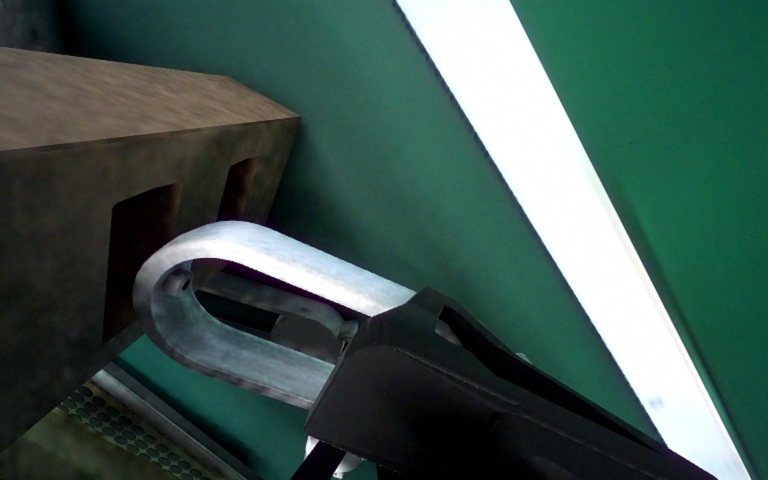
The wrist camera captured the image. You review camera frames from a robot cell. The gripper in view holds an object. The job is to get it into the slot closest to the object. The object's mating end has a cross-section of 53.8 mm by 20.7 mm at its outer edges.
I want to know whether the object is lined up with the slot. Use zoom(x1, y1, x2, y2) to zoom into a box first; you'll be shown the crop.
zoom(10, 60, 420, 470)
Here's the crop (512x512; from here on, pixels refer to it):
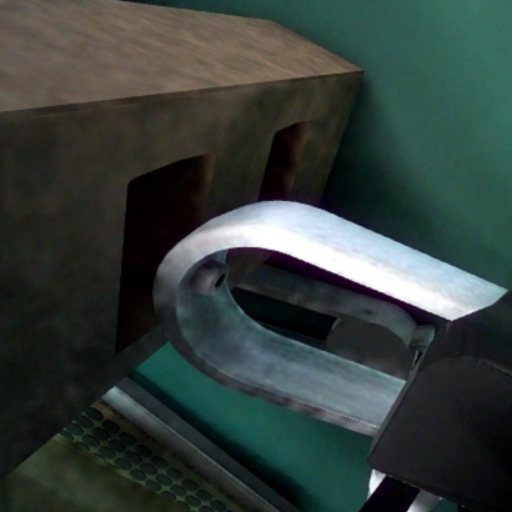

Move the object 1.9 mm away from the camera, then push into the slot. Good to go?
No. Swing the object's rear end 4 degrees down in the image and 4 degrees toward the camera, pivoting on its leading end. Turn it 6 degrees counterclockwise, as seen from its rear end. Then make that move, and guide it straight in.

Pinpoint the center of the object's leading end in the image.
(177, 260)

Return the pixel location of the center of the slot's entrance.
(165, 254)

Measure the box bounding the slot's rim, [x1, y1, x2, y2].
[114, 148, 217, 358]

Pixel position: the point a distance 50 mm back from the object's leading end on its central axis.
(356, 328)

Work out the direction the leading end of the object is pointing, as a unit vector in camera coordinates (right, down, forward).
[-0.89, -0.41, -0.18]

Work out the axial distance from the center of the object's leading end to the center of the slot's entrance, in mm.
4.4 mm

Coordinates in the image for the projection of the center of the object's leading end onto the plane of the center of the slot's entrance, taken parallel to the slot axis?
(161, 253)

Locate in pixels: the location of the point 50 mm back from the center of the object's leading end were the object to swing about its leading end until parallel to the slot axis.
(350, 340)

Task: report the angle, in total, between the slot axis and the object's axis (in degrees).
6 degrees
